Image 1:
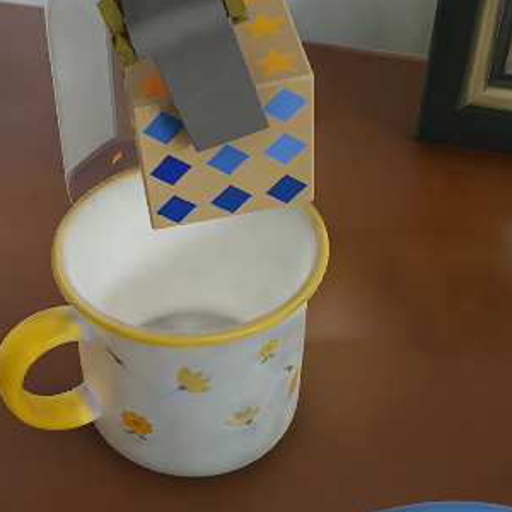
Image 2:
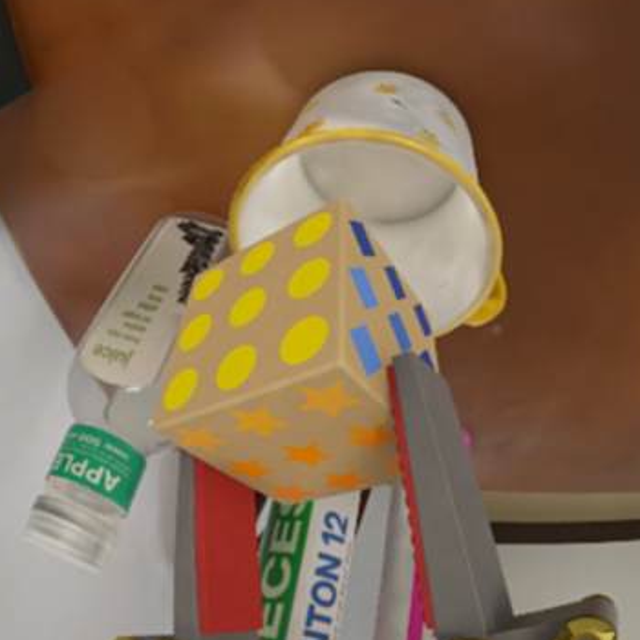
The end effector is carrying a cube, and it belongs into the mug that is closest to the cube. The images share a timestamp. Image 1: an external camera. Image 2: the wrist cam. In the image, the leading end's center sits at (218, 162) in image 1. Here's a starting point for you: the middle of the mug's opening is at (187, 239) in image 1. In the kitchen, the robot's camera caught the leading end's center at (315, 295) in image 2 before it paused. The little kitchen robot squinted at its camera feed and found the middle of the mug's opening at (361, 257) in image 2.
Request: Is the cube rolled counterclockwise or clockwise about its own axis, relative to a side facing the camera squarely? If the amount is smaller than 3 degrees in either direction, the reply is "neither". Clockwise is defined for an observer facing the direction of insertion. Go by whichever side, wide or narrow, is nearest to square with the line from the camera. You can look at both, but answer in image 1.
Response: counterclockwise
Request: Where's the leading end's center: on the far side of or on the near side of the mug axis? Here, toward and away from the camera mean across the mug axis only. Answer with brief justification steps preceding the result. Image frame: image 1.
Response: Image 1: leading end at (218, 162), mug at (187, 239)
Image 2: leading end at (315, 295), mug at (361, 257)
Let g be the gap along the axis, d the offset away from image 1's camera, and s the offset to the right in image 1
s ≈ 11.6 mm
In image 1 it looks 27.4 mm out along the axis: 0.75 g + 0.66 d - 0.01 s = 27.4
In image 2 it looks -12.1 mm across the axis (right is positive): -0.87 d - 0.5 s = -12.1
Solving: g = 30.3 mm, d = 7.2 mm
Final answer: far side
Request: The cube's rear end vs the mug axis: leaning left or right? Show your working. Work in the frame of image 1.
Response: Leading end at (218, 162)
10 mm back along its center line: (216, 142)
If it were straight, that would be at (218, 140)
The difference has a component of 1.9 px left
At about 2.87 px/mm, that's 1.9 / 2.87 = 0.7 mm
Its rear end leans asin(0.7 / 10) = 4° that way, so its leading end points right
Final answer: left
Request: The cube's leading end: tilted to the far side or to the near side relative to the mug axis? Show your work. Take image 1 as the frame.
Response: If it were straight, the cube would be seen about 53° from end-on
It's seen about 46° from end-on
Its rear end leans 53 - 46 = 7° to the near side, so its leading end points to the far side
Final answer: far side
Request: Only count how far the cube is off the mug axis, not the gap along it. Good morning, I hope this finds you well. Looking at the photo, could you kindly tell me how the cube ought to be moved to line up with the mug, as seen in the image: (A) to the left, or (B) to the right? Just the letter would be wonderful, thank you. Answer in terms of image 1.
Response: A
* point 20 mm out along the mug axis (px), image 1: (186, 198)
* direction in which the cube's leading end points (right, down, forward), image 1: [0.19, 0.65, 0.74]
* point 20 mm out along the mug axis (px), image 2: (354, 294)
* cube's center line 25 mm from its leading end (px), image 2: (311, 357)
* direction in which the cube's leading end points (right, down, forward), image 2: [0.02, -0.71, 0.70]
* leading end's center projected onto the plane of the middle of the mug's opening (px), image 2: (331, 238)
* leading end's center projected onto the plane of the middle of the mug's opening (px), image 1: (218, 226)
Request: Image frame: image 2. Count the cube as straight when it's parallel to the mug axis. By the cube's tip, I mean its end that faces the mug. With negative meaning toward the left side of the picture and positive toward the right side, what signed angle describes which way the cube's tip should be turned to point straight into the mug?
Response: +8°
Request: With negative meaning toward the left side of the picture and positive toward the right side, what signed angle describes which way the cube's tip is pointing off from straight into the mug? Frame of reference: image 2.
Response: -8°
